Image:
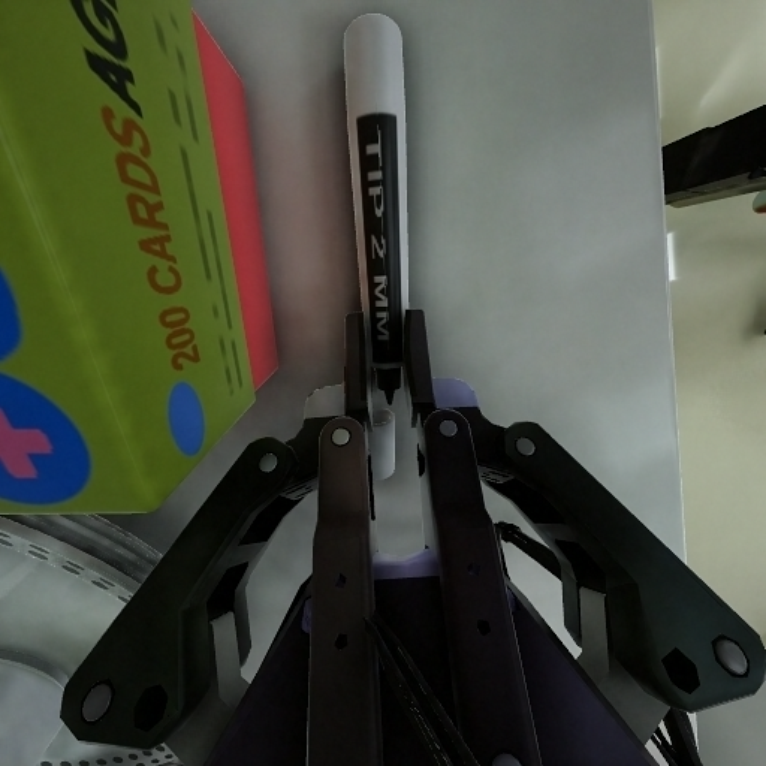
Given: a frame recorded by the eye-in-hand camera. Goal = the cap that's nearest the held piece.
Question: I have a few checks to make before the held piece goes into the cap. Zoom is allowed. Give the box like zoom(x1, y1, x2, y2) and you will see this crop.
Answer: zoom(310, 290, 460, 440)
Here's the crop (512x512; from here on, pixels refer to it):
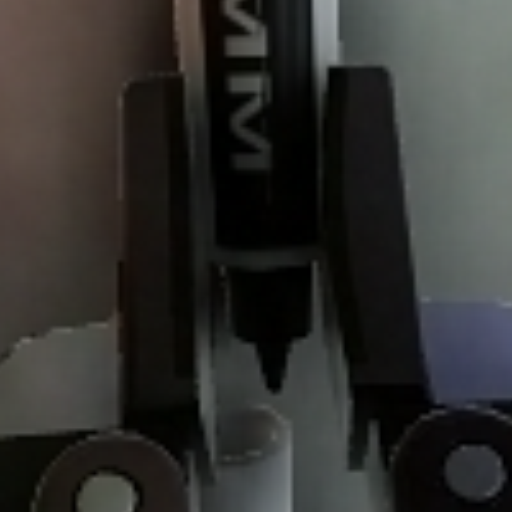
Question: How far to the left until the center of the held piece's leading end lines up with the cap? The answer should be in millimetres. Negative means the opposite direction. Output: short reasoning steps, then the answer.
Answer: Leading end at [274, 388], cap at [224, 430]
Gap along the axis ≈ 4.4 mm
Pushed straight in, it lands at [275, 421]
Its miss has a component of 51.4 px to the right
Scale that way ≈ 8.12 px/mm
Offset = 51.4 / 8.12 = 6.3 mm
=> +6.3
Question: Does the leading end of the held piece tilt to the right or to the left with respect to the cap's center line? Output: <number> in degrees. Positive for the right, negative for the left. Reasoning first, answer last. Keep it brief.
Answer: Leading end at [274, 388]
30 mm back along its center line: [262, 144]
If it were straight, that would be at [266, 144]
The difference has a component of 3.8 px to the left
At about 9.06 px/mm, that's 3.8 / 9.06 = 0.4 mm
Its back end leans asin(0.4 / 30) = 1° that way, so its leading end points to the right
=> +1
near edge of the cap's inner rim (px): [224, 455]
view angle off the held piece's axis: 64°
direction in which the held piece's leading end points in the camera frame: [0.05, 0.93, 0.37]
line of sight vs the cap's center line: 61°
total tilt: 1°
